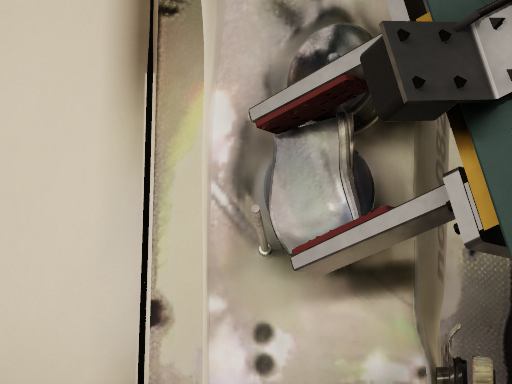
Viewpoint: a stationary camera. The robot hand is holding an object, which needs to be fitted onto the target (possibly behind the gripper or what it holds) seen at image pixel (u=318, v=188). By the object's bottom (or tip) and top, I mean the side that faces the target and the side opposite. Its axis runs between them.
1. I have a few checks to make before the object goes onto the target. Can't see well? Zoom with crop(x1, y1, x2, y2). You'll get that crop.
crop(200, 100, 400, 300)
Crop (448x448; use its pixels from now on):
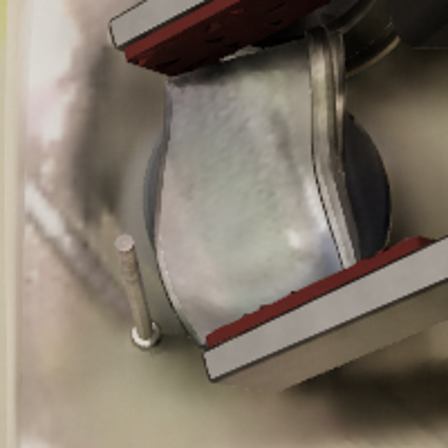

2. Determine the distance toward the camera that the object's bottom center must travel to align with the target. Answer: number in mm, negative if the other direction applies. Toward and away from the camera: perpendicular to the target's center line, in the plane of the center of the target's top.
-0.4

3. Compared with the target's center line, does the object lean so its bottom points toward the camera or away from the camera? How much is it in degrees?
0 degrees

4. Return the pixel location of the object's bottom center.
[253, 193]

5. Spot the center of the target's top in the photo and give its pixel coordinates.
[265, 199]

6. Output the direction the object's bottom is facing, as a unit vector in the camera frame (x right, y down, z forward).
[0.06, 0.32, 0.95]

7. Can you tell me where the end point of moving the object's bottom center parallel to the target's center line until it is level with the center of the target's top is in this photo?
[254, 203]
